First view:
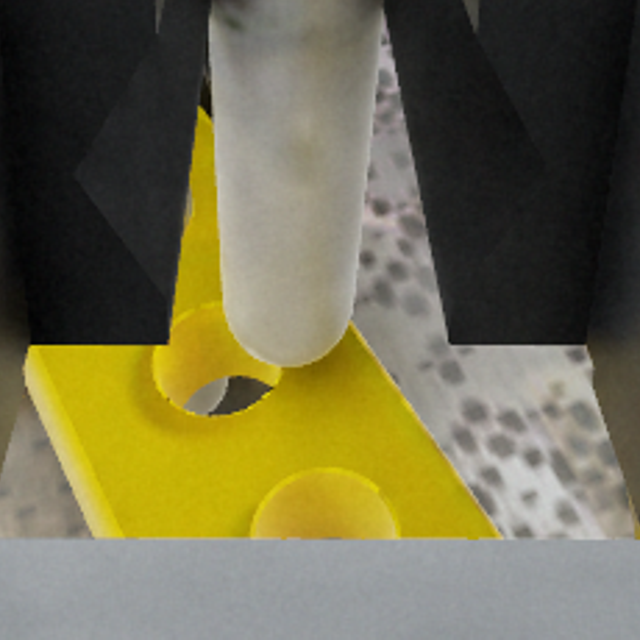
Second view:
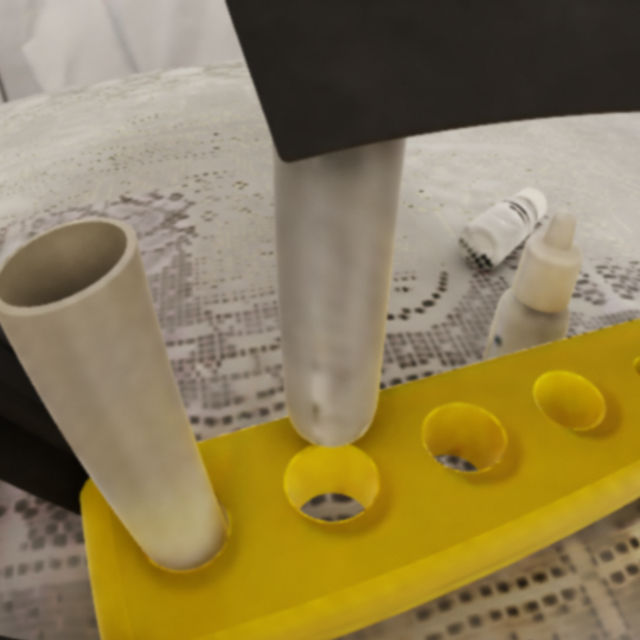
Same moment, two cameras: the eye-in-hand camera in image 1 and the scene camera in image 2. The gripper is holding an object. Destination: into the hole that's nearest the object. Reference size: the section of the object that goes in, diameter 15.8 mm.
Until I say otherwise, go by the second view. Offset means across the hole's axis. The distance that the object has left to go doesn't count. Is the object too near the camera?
No
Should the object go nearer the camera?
Yes
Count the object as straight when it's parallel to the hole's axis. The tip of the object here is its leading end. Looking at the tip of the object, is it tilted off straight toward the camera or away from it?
Toward
